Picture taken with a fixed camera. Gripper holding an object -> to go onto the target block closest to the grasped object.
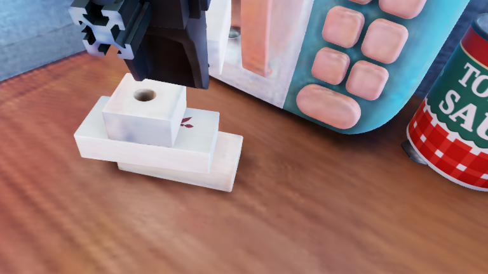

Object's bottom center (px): x=188, y=44
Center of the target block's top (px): x=147, y=94
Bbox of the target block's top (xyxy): [100, 72, 186, 120]
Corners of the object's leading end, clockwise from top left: x=160, y=16, x=231, y=23, x=221, y=75, x=139, y=67
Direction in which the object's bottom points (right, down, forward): [-0.04, 0.56, 0.82]
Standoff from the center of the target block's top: 27.1 mm
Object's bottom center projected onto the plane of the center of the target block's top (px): x=188, y=100
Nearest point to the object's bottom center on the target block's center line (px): x=140, y=37
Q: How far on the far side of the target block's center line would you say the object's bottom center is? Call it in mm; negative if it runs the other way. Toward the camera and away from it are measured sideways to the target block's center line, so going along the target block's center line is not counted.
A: -5.2
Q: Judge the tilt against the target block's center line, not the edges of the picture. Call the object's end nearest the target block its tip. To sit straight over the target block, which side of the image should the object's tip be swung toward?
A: Left
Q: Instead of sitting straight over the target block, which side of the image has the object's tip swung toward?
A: Right
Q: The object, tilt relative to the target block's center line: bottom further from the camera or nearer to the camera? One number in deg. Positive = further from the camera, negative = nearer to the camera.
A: +11
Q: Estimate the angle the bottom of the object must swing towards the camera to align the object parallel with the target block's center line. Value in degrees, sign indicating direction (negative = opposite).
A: +11
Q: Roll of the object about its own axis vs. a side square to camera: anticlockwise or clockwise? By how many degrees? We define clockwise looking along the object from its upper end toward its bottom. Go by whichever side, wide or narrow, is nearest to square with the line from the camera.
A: Clockwise, 16 deg
